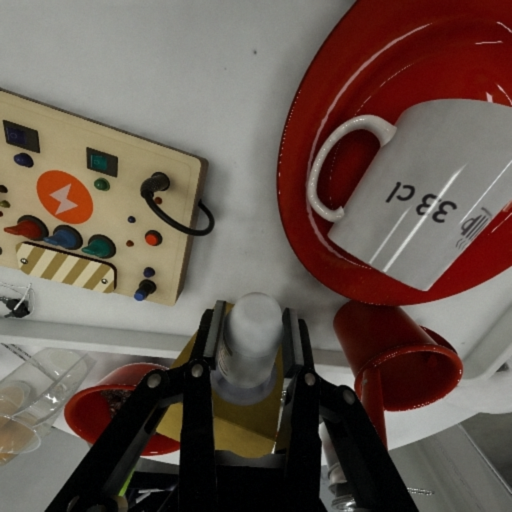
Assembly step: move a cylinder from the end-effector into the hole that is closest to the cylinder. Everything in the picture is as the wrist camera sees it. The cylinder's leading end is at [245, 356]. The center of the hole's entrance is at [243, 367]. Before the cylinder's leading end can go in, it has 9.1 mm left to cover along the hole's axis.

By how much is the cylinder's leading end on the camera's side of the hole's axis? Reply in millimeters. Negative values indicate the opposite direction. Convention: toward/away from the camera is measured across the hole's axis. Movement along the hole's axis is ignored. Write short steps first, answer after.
Leading end at [245, 356], hole at [243, 367]
Gap along the axis ≈ 9.1 mm
Pushed straight in, it lands at [244, 364]
Its miss has a component of 4.0 px further from the camera
Scale that way ≈ 1.11 px/mm
Offset = 4.0 / 1.11 = 3.6 mm
So: -3.6
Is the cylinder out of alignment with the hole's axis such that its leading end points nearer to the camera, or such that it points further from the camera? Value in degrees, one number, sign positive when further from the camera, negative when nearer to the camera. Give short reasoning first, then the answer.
If it were straight, the cylinder would be seen about 39° from end-on
It's seen about 22° from end-on
Its back end leans 39 - 22 = 17° nearer to the camera, so its leading end points further from the camera
So: +17
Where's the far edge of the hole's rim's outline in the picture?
[247, 344]
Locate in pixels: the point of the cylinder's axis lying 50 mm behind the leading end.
[254, 325]
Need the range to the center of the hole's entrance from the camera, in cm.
18.9 cm
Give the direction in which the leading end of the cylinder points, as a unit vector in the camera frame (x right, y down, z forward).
[-0.14, 0.74, 0.66]
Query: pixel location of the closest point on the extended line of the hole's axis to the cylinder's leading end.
[244, 360]
